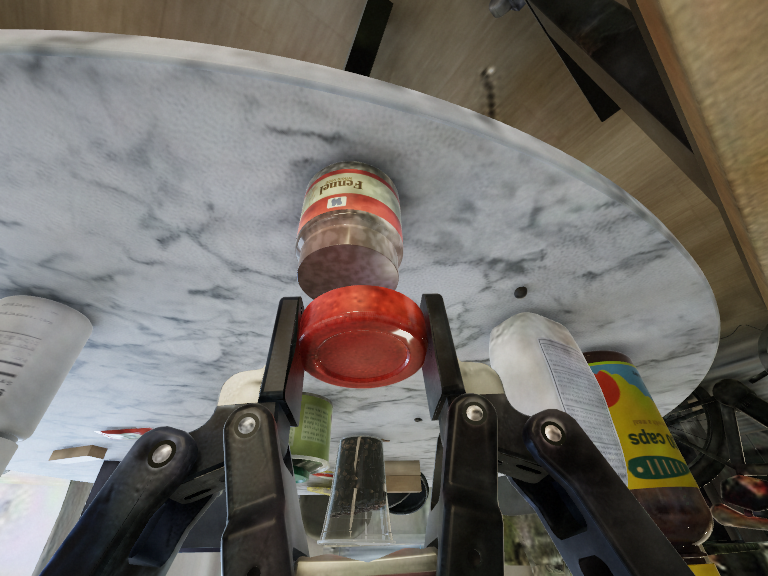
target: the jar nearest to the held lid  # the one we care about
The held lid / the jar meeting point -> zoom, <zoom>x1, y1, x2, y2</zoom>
<zoom>230, 190, 500, 460</zoom>
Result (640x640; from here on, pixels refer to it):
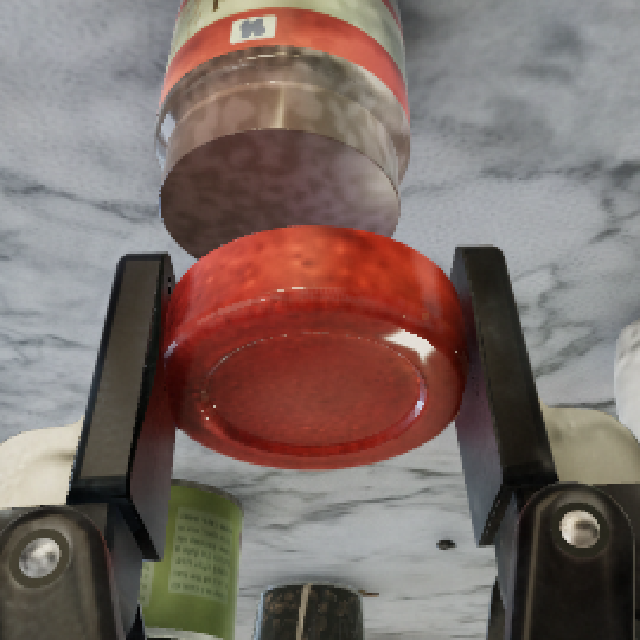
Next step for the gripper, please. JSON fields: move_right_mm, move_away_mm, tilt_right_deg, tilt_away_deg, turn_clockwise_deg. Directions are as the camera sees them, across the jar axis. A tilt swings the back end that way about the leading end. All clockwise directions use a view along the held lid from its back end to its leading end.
{"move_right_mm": -6.0, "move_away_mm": 0.2, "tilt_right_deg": 0, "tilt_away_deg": 5, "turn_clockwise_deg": 0}
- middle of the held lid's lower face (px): (316, 326)
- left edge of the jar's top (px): (157, 211)
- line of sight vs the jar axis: 51°
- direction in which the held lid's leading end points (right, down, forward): [-0.04, -0.73, 0.69]
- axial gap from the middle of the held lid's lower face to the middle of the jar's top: 21 mm
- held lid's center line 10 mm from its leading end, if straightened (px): (315, 386)
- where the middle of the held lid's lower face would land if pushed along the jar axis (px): (317, 215)
